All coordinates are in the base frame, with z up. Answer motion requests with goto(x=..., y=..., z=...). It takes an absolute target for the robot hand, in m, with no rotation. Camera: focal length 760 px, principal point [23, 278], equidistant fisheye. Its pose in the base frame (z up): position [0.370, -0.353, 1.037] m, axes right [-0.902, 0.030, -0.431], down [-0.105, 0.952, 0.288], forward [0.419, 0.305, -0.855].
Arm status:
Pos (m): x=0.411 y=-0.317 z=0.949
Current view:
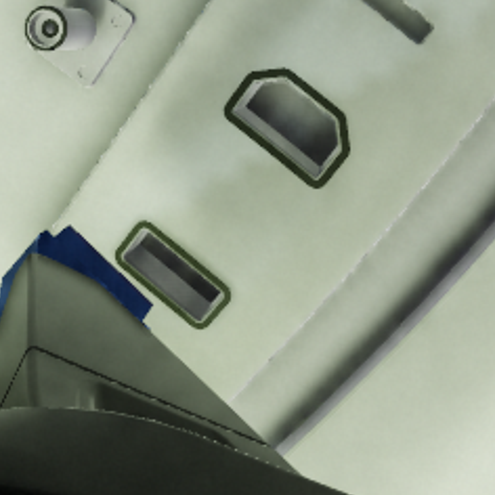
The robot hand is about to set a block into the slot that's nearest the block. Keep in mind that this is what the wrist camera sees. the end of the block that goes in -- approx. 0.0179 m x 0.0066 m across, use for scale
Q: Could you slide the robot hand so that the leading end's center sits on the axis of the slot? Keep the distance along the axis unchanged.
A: goto(x=0.407, y=-0.309, z=0.949)
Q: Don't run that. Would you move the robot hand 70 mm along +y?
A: goto(x=0.411, y=-0.247, z=0.949)
